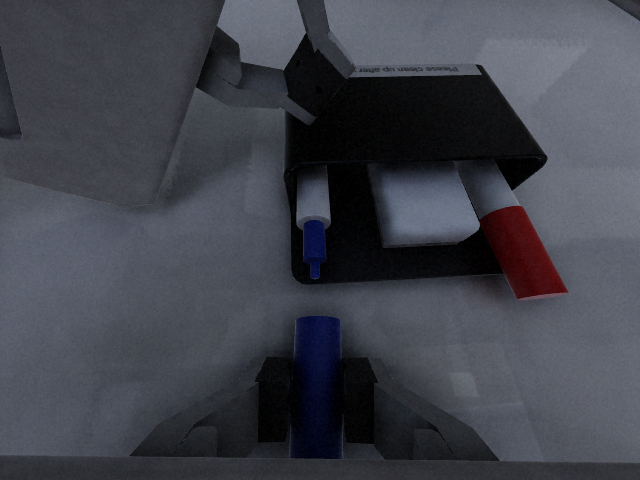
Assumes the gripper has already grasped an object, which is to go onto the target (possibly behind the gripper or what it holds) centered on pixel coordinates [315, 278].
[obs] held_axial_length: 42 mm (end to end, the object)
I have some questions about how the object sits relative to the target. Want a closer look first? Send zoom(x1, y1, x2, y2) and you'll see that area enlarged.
zoom(240, 240, 410, 410)
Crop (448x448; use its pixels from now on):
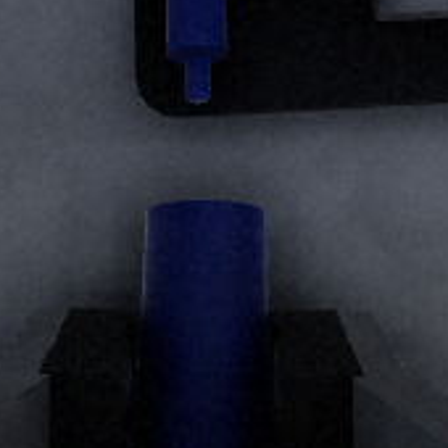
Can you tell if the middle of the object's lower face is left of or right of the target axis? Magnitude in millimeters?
0.3 mm right
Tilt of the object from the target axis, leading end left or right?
Right
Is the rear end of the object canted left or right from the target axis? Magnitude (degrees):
4° left
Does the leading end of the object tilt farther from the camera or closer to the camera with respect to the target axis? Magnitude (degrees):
7° farther
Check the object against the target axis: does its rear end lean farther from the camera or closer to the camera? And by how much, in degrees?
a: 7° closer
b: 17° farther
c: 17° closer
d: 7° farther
a
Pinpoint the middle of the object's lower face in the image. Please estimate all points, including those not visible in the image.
(205, 213)
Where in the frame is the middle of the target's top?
(198, 101)
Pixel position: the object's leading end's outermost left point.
(146, 212)
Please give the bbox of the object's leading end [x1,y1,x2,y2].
[146, 200, 265, 224]
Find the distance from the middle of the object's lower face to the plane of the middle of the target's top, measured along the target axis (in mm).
18.1
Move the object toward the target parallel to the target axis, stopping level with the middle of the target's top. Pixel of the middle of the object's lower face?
(200, 101)
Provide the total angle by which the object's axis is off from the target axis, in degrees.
8
